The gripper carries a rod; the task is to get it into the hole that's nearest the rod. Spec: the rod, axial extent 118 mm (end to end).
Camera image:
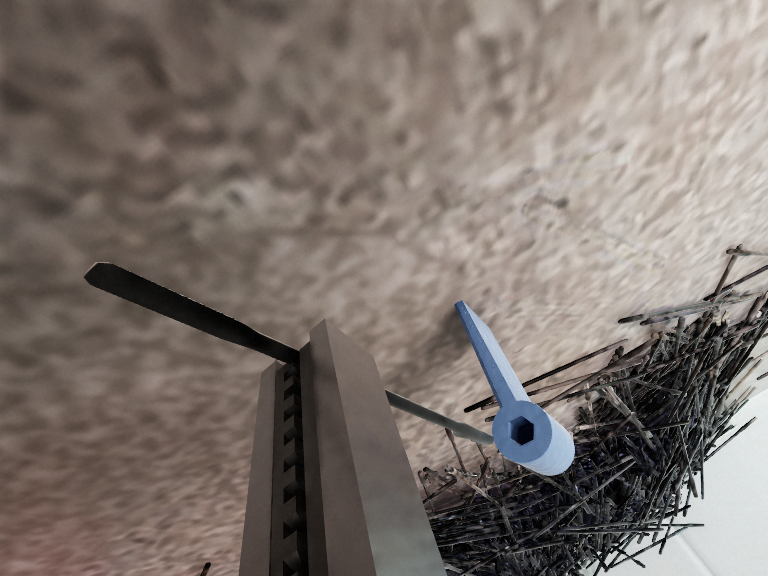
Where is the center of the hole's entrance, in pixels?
(520, 430)

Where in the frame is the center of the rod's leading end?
(489, 441)

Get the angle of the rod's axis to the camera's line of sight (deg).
22°

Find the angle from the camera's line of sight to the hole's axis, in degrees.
20°

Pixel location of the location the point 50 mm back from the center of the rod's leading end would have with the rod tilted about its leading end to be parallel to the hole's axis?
(410, 400)

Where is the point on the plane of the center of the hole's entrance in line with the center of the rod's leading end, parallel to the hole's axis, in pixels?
(504, 448)

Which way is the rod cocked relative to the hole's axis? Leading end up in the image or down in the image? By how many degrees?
Up, 1°

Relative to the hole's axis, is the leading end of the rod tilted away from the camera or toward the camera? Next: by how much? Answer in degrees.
Away, 1°

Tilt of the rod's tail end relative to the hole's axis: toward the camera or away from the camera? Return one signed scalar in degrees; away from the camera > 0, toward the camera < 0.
-1

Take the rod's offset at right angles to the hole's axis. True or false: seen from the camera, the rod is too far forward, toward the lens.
False

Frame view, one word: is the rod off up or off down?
down

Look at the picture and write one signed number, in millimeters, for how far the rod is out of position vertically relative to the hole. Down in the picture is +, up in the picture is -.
+8 mm
